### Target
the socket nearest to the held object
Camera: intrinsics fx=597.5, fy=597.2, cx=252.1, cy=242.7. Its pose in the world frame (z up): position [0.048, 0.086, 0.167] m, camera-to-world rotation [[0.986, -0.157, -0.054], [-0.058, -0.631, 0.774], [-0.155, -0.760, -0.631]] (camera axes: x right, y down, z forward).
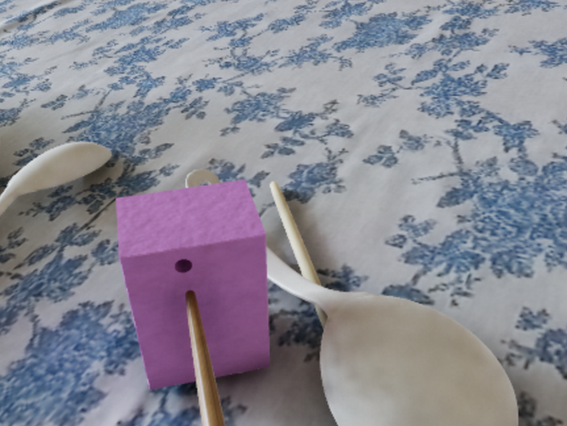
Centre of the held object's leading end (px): (190, 293)
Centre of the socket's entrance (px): (183, 266)
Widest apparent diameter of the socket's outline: 18 px
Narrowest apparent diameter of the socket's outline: 13 px
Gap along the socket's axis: 2.9 mm
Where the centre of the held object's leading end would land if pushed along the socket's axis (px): (188, 286)

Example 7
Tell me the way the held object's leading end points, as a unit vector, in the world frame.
[-0.16, 0.98, -0.13]

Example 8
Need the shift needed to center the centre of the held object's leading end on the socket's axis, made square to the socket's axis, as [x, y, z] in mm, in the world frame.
[0.3, 0.0, 8.4]

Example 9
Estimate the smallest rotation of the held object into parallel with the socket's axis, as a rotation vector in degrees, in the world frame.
[7, 1, 0]

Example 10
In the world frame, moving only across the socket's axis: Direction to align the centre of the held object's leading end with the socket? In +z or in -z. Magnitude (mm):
+z, 8.4 mm

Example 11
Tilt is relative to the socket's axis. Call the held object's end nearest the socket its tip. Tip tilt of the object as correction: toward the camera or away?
As correction, the tip should be tilted 7° toward the camera.

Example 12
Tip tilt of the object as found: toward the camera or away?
As found, the tip is tilted 7° away from the camera.

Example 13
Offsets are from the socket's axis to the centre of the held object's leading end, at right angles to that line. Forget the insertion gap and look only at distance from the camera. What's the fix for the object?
Move it toward the camera.

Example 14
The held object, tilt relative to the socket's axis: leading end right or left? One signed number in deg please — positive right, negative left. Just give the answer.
0
